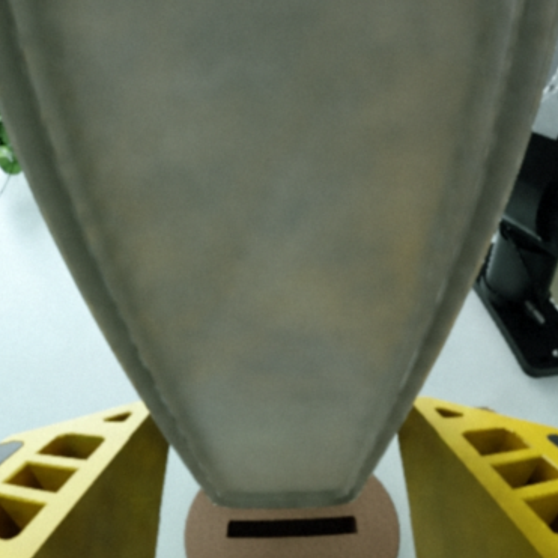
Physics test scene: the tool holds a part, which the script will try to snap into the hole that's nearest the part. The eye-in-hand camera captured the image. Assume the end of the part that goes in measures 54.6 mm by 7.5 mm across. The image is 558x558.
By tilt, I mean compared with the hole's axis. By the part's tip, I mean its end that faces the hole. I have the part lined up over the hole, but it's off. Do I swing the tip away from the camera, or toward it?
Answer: Toward the camera.

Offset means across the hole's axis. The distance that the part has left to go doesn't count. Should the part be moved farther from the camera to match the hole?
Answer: No

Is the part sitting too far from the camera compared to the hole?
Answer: Yes

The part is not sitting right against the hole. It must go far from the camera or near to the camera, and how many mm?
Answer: Near to the camera, by 3.9 mm.

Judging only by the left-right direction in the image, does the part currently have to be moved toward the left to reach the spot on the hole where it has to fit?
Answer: No

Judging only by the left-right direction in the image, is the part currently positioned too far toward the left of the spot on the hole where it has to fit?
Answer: Yes

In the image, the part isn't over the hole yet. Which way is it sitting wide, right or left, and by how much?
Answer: Left, 2.5 mm
